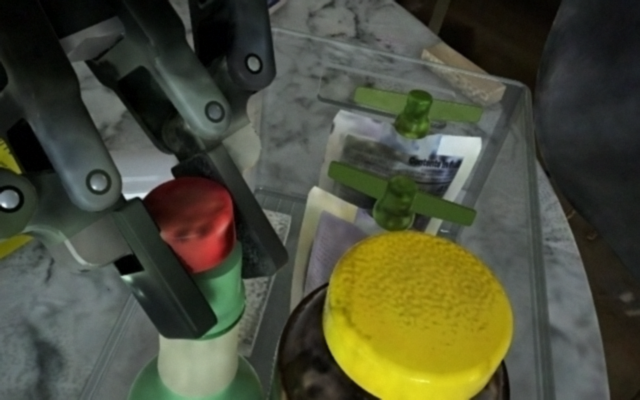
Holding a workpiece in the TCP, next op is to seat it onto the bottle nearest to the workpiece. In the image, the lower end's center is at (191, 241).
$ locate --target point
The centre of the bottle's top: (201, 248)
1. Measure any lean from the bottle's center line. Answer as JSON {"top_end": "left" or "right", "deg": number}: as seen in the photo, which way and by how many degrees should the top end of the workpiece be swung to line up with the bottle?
{"top_end": "right", "deg": 8}
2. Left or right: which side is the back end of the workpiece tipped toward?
Left
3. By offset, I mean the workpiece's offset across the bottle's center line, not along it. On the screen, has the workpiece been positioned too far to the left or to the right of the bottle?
It has been positioned too far to the left.
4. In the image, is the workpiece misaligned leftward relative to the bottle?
Yes
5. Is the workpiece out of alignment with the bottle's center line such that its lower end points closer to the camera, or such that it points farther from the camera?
closer
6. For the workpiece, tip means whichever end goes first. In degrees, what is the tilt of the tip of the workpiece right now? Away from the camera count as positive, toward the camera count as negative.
-7°
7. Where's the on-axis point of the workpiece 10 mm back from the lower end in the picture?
(186, 212)
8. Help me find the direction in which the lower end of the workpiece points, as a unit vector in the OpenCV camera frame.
[0.01, 0.78, 0.63]
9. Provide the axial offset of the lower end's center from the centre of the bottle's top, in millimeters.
2.8 mm
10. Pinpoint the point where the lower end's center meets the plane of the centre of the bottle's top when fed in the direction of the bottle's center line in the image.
(191, 248)
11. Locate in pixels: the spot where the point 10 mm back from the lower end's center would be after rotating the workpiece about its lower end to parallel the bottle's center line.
(191, 215)
